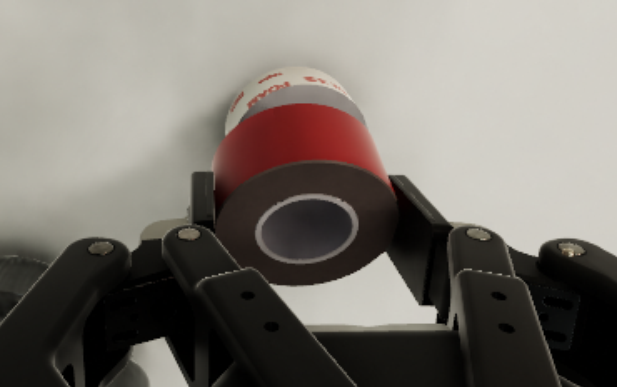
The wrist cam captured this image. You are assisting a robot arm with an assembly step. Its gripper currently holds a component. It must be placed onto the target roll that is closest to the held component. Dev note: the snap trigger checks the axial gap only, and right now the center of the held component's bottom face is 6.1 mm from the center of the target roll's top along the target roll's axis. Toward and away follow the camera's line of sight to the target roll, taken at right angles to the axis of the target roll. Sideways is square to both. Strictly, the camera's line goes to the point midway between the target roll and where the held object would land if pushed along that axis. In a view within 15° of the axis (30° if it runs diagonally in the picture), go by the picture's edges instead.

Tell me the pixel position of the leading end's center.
[294, 169]

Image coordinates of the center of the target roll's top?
[299, 149]

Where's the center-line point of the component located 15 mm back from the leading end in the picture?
[302, 204]

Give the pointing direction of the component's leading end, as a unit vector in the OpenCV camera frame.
[-0.04, -0.60, 0.80]

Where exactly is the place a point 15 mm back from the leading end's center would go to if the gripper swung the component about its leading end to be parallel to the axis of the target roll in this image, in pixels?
[305, 195]

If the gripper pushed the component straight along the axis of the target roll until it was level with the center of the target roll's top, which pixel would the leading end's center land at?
[290, 159]

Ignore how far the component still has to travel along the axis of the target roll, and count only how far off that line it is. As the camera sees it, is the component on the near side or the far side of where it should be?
the far side

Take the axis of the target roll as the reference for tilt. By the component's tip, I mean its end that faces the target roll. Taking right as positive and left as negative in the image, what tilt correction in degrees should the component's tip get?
-8°

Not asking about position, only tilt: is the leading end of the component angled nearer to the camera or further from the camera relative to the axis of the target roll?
nearer

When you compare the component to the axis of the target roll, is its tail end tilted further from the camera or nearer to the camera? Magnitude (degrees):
further, 10°
